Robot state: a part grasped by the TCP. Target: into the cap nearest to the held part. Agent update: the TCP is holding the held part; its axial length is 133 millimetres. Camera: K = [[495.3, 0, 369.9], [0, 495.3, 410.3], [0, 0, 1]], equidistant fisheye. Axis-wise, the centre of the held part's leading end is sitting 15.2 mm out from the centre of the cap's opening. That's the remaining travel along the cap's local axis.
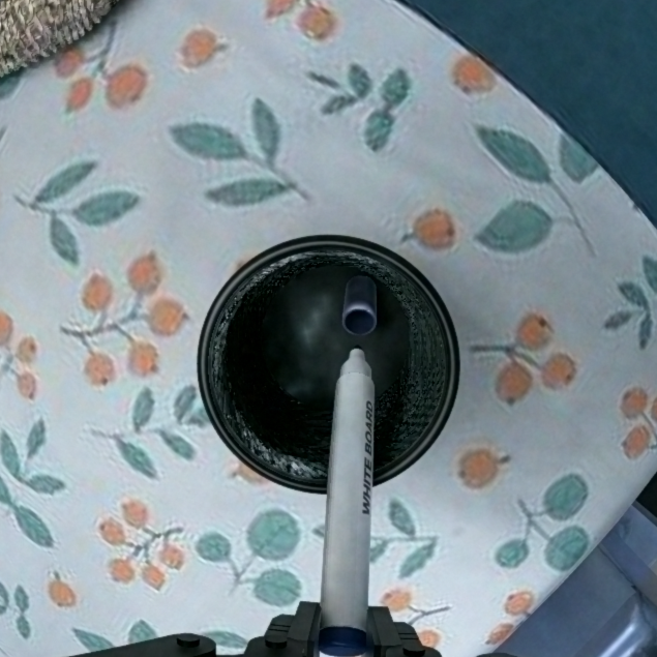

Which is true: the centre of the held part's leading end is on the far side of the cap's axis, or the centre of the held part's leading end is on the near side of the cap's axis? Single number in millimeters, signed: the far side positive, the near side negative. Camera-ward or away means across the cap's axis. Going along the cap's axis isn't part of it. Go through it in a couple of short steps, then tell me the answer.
Leading end at [357, 345], cap at [359, 322]
Gap along the axis ≈ 15.2 mm
Pushed straight in, it lands at [358, 325]
Its miss has a component of 3.0 px to the far side
Scale that way ≈ 1.72 px/mm
Offset = 3.0 / 1.72 = 1.7 mm
Final answer: 1.7
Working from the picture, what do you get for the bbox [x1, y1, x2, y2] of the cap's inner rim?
[344, 310, 373, 333]
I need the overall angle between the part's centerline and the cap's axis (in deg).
0 deg
